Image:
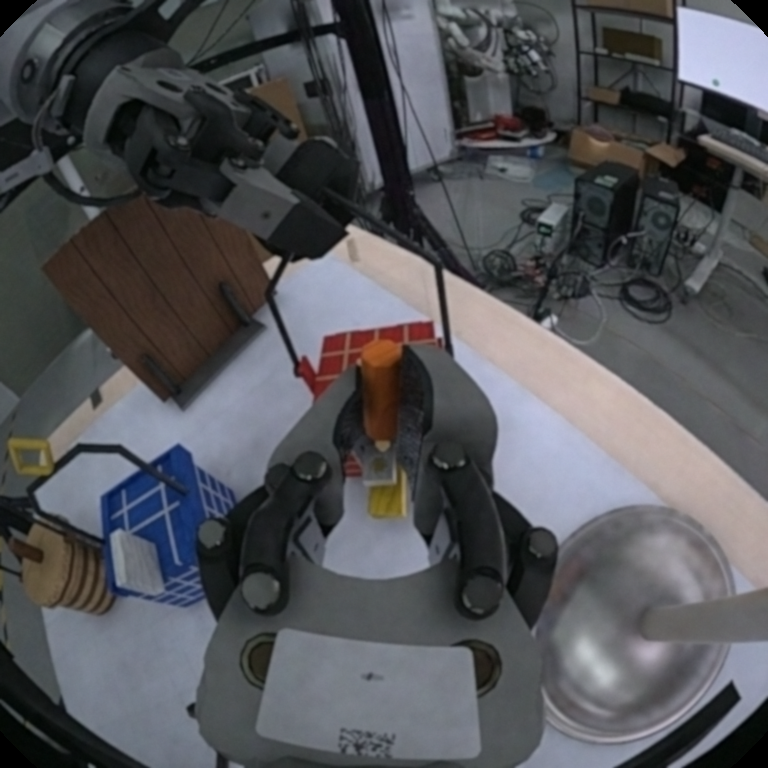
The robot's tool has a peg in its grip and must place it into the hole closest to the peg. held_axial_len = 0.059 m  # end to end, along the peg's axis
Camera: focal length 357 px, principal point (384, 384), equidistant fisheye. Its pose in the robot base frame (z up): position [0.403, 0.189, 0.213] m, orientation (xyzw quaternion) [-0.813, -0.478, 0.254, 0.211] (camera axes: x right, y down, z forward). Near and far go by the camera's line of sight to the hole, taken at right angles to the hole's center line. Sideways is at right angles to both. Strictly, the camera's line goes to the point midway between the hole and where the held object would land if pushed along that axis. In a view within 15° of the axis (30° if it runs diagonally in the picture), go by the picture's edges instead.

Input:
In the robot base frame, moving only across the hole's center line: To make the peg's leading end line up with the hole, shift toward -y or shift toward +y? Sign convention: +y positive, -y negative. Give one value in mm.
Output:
-5.6
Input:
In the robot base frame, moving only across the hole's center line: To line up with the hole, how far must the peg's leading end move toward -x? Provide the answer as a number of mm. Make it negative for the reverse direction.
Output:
5.5
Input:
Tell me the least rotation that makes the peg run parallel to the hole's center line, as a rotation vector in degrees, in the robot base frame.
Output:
[13, -1, 0]
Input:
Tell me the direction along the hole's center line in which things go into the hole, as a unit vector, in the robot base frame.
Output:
[0.00, 0.00, -1.00]
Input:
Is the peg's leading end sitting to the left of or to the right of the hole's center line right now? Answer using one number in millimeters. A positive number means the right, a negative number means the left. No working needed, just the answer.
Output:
5.6
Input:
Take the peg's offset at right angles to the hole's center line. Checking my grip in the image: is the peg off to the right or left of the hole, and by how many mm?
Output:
Right, 5.6 mm
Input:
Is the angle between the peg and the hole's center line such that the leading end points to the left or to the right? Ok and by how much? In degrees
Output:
Left, 12.8°
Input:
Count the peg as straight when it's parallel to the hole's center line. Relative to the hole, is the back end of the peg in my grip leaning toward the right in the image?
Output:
Yes
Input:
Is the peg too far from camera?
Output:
No
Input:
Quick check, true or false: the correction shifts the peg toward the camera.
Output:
False
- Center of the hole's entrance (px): (378, 464)
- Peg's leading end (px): (382, 448)
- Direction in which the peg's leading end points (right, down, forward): [0.00, 0.66, 0.75]
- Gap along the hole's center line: 22.6 mm
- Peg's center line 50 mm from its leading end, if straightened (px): (350, 382)
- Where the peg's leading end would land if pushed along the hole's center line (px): (392, 467)
